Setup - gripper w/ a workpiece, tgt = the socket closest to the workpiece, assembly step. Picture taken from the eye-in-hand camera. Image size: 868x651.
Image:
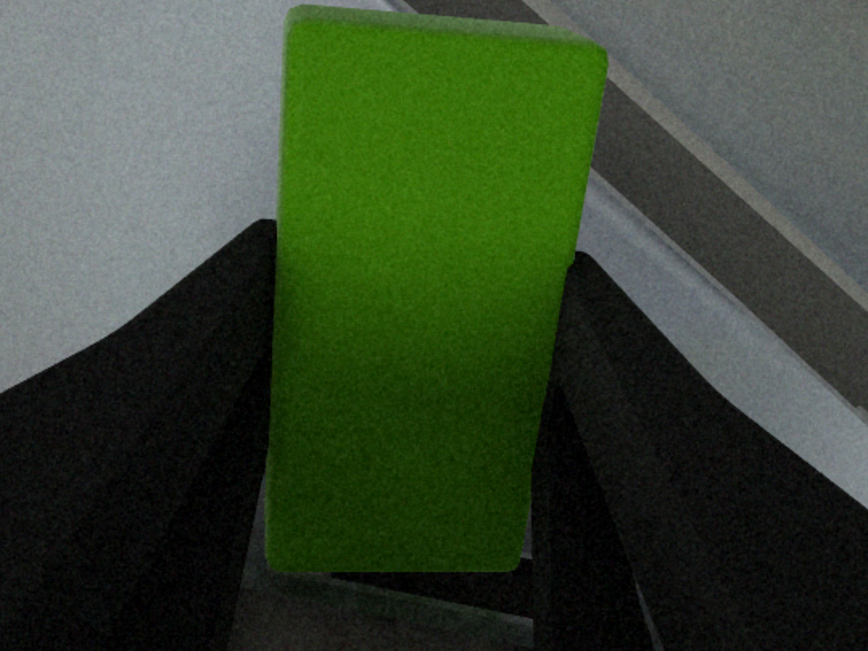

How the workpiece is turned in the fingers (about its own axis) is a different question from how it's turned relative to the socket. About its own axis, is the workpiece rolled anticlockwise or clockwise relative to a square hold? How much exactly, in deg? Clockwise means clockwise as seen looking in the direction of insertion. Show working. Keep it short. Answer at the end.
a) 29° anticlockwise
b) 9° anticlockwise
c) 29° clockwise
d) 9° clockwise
Across its leading end, its midline runs from (265, 539) to (506, 540)
Square in the fingers, that would run from (267, 527) to (509, 551)
So it's rolled about 9° anticlockwise
=> b
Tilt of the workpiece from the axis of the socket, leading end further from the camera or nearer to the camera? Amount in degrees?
Further, 11°
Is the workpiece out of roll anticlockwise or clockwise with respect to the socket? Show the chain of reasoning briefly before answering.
Across its leading end, its midline runs from (265, 539) to (506, 540)
Matched to the socket, that would run from (273, 513) to (508, 567)
So it's rolled about 22° anticlockwise
=> Anticlockwise
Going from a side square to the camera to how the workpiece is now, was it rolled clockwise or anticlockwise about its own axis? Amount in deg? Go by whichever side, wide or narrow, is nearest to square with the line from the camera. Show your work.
Across its leading end, its midline runs from (265, 539) to (506, 540)
Square to the camera, that would run from (267, 526) to (509, 552)
So it's rolled about 10° anticlockwise
=> Anticlockwise, 10°
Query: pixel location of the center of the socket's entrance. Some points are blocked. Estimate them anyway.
(434, 567)
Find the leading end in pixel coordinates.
(388, 539)
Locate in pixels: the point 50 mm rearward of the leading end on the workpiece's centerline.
(433, 111)
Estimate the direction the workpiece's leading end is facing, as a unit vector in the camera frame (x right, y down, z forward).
[-0.09, 0.90, 0.43]
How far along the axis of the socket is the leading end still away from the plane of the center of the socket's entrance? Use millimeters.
2.8 mm
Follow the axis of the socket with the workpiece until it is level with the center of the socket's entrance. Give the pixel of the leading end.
(386, 561)
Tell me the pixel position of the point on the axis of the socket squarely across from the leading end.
(436, 545)
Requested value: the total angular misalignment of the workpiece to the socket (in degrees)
11°
